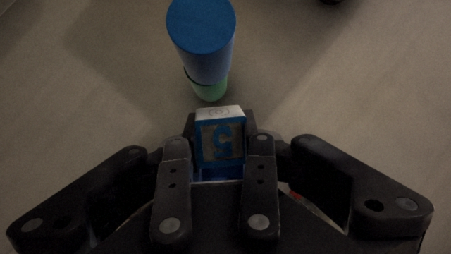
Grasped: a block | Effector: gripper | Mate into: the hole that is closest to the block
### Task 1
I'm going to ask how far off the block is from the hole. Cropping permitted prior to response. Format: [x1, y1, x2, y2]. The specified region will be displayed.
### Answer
[180, 70, 310, 200]
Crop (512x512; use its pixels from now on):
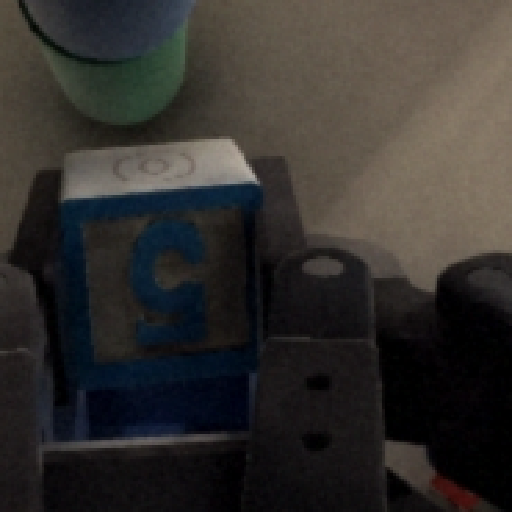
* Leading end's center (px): [167, 342]
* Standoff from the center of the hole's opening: 15 mm
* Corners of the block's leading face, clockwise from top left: [78, 317], [243, 301], [271, 372], [77, 392]
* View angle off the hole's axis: 51 deg
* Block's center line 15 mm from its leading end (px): [160, 255]

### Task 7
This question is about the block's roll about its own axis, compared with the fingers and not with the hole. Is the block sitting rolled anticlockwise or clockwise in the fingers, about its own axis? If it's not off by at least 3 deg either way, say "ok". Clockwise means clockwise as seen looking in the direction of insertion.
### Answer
Anticlockwise

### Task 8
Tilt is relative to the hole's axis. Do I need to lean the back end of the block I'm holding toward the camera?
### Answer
Yes.

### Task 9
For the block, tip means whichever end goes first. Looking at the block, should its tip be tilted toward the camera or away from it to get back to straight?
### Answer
away

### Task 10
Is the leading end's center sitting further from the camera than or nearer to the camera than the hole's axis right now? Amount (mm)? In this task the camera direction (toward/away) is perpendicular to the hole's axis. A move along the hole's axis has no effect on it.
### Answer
Nearer, 3 mm

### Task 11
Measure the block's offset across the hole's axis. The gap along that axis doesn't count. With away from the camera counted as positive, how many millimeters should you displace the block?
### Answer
3 mm
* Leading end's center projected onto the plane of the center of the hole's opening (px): [169, 414]

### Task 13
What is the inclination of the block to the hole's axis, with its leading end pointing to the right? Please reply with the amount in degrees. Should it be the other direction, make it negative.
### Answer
3

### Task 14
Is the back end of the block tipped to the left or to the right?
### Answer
left
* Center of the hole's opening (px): [167, 404]

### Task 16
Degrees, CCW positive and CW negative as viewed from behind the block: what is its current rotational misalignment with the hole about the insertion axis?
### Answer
4°
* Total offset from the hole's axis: 3 mm
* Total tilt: 13 deg
